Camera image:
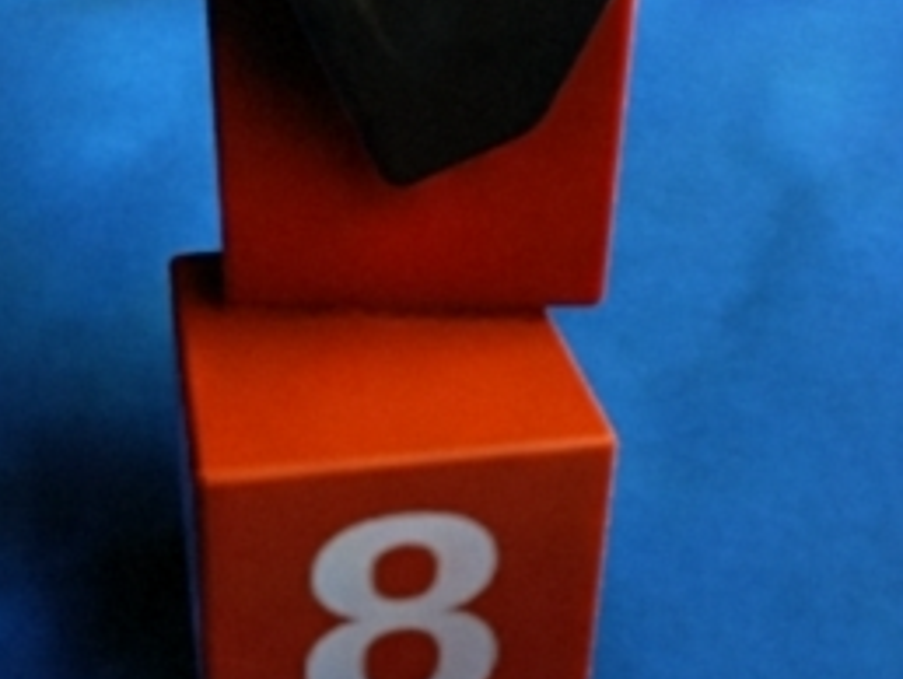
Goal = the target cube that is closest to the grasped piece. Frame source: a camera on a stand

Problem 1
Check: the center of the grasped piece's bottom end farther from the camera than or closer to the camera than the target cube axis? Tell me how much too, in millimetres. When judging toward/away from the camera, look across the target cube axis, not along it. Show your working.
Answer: Leading end at (405, 206), target cube at (369, 333)
Gap along the axis ≈ 1.8 mm
Pushed straight on, it lands at (405, 224)
Its miss has a component of 109.4 px farther from the camera
Scale that way ≈ 6.44 px/mm
Offset = 109.4 / 6.44 = 17.0 mm
So: 17.0 mm farther

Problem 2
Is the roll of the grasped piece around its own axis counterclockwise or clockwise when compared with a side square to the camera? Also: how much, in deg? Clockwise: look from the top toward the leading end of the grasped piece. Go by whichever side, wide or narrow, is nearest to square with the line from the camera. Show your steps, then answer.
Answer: Across its leading end, its midline runs from (236, 207) to (577, 206)
Square to the camera, that would run from (237, 202) to (578, 210)
So it's rolled about 3° counterclockwise
So: 3° counterclockwise

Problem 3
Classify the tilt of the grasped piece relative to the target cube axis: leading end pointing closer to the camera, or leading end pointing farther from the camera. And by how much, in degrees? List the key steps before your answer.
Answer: Leading end at (405, 206)
10 mm back along its center line: (407, 107)
If it were straight, that would be at (408, 103)
The difference has a component of 3.9 px closer to the camera
At about 5.02 px/mm, that's 3.9 / 5.02 = 0.8 mm
Its top leans asin(0.8 / 10) = 5° that way, so its leading end points farther from the camera
So: 5° farther

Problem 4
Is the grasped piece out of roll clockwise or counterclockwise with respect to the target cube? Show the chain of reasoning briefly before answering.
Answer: Across its leading end, its midline runs from (236, 207) to (577, 206)
Matched to the target cube, that would run from (237, 223) to (570, 190)
So it's rolled about 10° clockwise
So: Clockwise

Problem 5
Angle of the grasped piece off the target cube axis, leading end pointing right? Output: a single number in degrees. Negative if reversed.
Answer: +1

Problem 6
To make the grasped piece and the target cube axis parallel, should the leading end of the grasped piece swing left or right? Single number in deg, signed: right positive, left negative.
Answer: -1

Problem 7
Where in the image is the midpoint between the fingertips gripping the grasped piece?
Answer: (416, 45)

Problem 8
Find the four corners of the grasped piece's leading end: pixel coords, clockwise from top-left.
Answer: (247, 122), (554, 120), (605, 312), (224, 311)

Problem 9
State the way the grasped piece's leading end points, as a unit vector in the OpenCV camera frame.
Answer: [0.04, 0.86, 0.50]

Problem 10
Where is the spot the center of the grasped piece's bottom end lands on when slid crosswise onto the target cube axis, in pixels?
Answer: (369, 313)
